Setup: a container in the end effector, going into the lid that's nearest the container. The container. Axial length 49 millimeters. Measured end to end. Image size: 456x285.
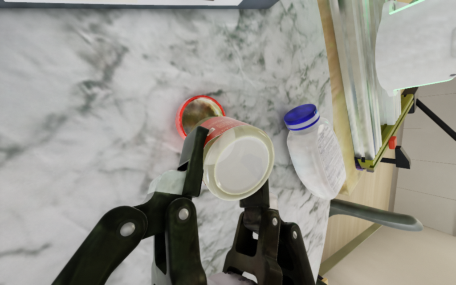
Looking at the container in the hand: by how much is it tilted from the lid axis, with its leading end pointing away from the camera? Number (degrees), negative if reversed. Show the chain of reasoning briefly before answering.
Leading end at (213,141)
30 mm back along its center line: (229,155)
If it were straight, that would be at (234,145)
The difference has a component of 4.0 px nearer to the camera
At about 1.3 px/mm, that's 4.0 / 1.3 = 3.1 mm
Its tail end leans asin(3.1 / 30) = 6° that way, so its leading end points further from the camera
=> 6
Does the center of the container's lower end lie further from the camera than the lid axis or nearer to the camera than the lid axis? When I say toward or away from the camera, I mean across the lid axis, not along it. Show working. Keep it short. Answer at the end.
Leading end at (213,141), lid at (205,121)
Gap along the axis ≈ 13.5 mm
Pushed straight in, it lands at (206,140)
Its miss has a component of 1.6 px further from the camera
Scale that way ≈ 1.06 px/mm
Offset = 1.6 / 1.06 = 1.5 mm
=> Further
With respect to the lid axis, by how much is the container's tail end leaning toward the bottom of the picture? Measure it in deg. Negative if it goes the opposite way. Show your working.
Leading end at (213,141)
30 mm back along its center line: (229,155)
If it were straight, that would be at (234,145)
The difference has a component of 10.1 px toward the bottom of the picture
At about 1.56 px/mm, that's 10.1 / 1.56 = 6.5 mm
Its tail end leans asin(6.5 / 30) = 13° that way, so its leading end points toward the top of the picture
=> 13
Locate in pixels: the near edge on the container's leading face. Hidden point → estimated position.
(187,140)
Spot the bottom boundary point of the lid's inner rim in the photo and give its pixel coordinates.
(204,144)
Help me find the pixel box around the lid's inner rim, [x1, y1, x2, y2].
[181, 97, 225, 144]
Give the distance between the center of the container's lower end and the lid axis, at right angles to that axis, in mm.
16.7 mm
